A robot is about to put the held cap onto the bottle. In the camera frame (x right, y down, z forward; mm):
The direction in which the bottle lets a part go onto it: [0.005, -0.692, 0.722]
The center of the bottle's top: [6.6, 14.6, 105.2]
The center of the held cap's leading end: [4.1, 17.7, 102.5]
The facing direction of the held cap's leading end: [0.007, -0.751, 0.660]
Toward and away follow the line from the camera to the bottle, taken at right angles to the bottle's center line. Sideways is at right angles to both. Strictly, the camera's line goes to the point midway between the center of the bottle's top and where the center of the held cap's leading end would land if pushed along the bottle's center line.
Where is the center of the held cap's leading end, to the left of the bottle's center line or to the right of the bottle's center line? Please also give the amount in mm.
left, 2 mm
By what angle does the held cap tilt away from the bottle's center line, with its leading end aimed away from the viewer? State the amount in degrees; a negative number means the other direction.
-5
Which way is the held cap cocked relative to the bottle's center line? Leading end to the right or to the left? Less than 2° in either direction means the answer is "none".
none
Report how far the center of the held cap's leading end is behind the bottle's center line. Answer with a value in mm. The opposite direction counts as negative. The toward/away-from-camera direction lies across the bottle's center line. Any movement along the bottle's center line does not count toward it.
0
